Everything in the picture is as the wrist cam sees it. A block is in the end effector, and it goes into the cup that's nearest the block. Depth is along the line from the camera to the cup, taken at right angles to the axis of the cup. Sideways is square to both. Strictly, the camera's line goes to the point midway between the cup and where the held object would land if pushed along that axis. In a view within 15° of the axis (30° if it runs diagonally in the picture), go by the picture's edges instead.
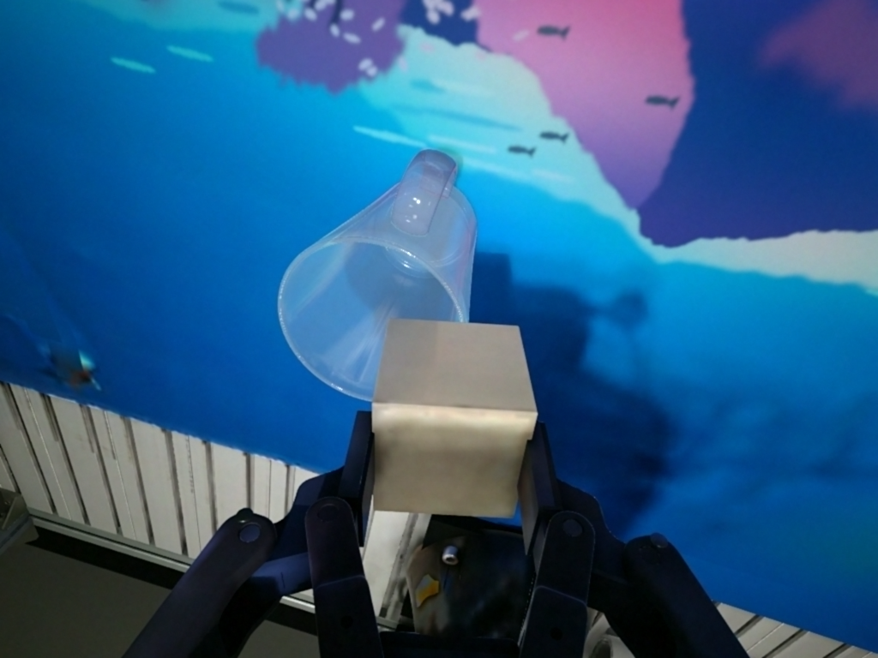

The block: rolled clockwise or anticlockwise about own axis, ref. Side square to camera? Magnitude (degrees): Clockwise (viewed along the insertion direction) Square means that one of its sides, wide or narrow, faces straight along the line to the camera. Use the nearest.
4.3 degrees clockwise
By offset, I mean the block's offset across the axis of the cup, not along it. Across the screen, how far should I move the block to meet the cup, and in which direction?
39.2 mm to the left
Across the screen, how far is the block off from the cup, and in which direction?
39.2 mm to the right
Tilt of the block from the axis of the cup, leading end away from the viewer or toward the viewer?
away
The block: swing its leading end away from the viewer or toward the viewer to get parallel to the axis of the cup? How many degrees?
3.5 degrees toward
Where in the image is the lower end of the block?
[448, 373]
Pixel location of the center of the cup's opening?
[369, 329]
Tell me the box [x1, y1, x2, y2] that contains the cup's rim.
[280, 242, 460, 400]
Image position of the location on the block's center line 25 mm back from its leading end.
[448, 414]
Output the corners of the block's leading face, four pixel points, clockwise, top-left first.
[388, 316], [519, 325], [501, 421], [387, 415]
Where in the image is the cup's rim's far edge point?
[347, 392]
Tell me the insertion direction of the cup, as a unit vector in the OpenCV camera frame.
[0.19, -0.54, 0.82]
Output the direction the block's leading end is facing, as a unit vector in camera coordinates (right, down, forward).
[0.02, -0.55, 0.84]
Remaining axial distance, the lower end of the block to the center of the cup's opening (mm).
24.1 mm
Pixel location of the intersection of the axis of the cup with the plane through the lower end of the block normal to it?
[352, 359]
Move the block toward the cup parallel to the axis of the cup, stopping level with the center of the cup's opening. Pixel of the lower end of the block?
[458, 340]
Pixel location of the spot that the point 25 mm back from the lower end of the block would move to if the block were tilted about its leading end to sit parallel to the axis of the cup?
[437, 414]
